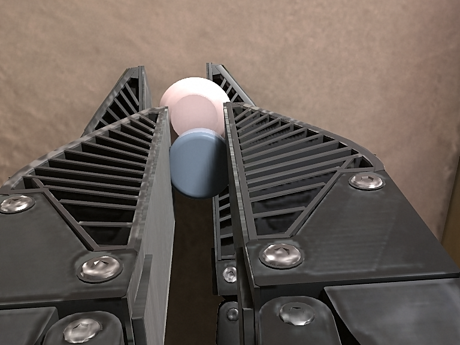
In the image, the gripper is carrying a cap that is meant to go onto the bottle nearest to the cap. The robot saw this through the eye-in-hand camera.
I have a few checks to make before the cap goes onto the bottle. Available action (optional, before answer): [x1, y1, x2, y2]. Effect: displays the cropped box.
[100, 30, 310, 240]
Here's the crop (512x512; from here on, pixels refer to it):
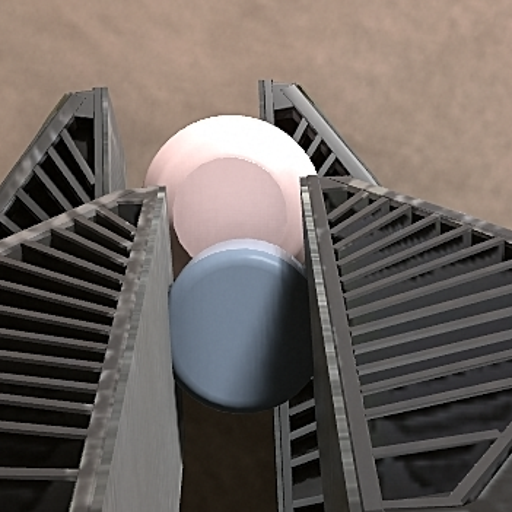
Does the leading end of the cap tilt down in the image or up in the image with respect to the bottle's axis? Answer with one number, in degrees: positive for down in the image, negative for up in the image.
0
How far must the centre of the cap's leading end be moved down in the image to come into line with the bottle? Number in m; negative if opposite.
-0.0098
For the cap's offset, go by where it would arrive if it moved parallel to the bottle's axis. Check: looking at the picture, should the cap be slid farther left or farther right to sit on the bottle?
Farther left
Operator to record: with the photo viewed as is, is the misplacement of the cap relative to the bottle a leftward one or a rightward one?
Rightward
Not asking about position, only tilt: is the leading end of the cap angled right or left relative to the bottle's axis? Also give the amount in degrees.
right, 1°
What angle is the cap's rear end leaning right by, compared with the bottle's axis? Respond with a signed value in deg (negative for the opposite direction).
-1
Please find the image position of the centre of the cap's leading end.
x=244, y=312
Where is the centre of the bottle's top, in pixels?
x=229, y=214
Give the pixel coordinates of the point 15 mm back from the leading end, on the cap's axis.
x=241, y=333
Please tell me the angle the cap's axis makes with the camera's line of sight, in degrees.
7°
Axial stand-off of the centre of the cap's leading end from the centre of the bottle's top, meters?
Unclear from nearly end-on: roughly 0.0000 to 0.0050 m. A look from the side would help.
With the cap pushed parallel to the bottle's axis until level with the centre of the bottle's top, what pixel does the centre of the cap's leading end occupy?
x=244, y=311
